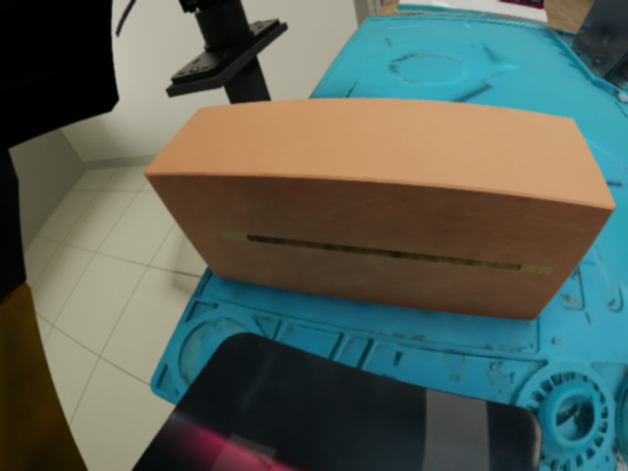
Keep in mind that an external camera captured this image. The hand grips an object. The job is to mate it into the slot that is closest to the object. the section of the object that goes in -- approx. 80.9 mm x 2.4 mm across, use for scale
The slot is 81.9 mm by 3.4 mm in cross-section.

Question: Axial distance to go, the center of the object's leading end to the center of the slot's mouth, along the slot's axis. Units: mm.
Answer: 33.3 mm
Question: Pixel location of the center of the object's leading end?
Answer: (381, 375)
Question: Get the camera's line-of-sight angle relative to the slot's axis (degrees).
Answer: 55°
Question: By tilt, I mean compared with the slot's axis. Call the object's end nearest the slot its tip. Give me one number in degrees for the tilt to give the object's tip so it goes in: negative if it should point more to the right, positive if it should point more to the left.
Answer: +7°
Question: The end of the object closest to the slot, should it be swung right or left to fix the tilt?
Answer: It should be swung left.
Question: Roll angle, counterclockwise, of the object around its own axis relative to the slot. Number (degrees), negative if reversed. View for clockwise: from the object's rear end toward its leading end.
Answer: -1
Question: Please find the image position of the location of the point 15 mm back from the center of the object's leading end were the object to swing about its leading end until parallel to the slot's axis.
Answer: (367, 438)
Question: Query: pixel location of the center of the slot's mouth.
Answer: (377, 252)
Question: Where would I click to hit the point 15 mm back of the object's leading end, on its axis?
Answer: (359, 434)
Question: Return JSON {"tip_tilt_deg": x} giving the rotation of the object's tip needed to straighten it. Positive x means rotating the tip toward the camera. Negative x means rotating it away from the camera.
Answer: {"tip_tilt_deg": 12}
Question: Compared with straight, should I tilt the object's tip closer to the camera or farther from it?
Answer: Closer to the camera.
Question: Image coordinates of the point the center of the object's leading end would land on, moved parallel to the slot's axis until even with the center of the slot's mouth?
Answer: (402, 257)
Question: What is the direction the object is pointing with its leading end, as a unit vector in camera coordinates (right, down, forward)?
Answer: [0.40, -0.61, 0.69]
